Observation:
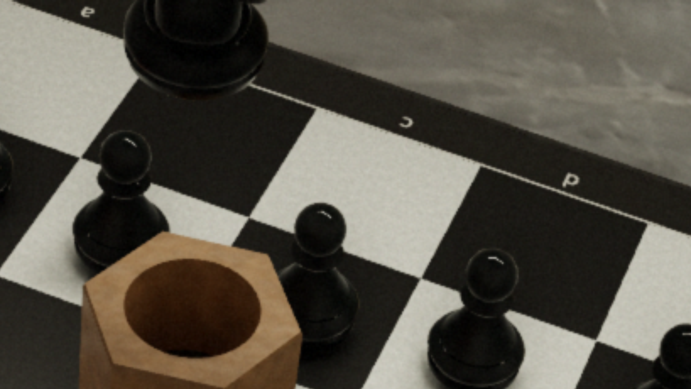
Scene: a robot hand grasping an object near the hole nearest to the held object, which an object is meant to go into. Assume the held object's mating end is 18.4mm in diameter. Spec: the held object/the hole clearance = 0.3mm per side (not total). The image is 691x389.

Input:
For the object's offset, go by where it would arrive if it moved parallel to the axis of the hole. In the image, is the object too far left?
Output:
Yes

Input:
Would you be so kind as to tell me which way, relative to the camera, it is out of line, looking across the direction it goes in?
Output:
Away from the camera

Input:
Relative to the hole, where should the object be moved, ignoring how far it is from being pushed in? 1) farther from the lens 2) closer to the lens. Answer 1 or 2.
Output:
2
